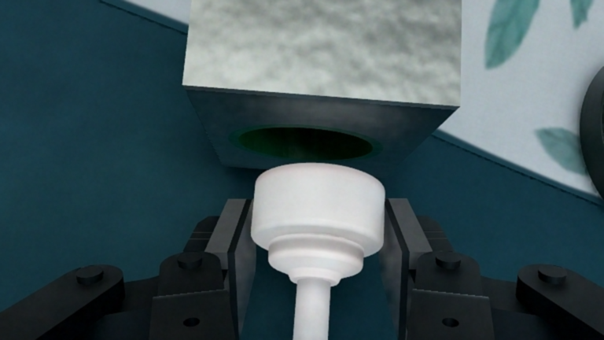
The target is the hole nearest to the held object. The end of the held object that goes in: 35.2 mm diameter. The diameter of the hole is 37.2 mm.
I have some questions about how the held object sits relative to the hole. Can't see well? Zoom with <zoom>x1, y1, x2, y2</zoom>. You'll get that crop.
<zoom>190, 20, 490, 320</zoom>
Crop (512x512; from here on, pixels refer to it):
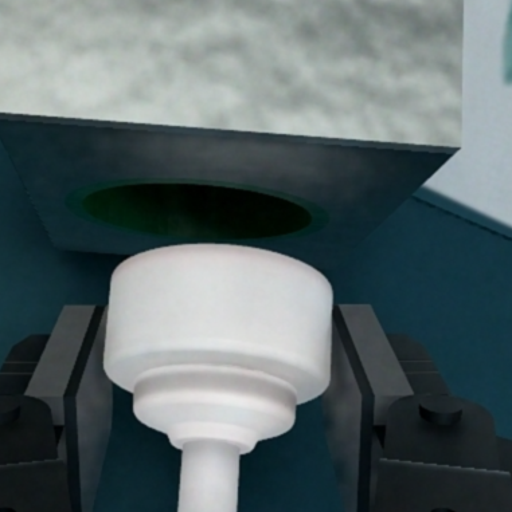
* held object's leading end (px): [221, 288]
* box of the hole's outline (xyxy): [82, 183, 311, 239]
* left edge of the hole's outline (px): [81, 207]
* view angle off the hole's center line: 77 deg
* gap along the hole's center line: 11.9 mm
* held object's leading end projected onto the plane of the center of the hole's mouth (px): [225, 215]
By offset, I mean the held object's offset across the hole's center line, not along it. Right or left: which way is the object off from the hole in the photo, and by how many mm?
Right, 4.7 mm
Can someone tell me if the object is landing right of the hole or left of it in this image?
It's landing right of it.
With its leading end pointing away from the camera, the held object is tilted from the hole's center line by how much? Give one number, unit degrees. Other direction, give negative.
13
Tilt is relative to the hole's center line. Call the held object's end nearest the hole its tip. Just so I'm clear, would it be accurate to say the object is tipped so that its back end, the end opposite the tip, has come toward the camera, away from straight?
Yes
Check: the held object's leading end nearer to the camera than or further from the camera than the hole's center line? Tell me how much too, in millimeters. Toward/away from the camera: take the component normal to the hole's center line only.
nearer, 0.2 mm
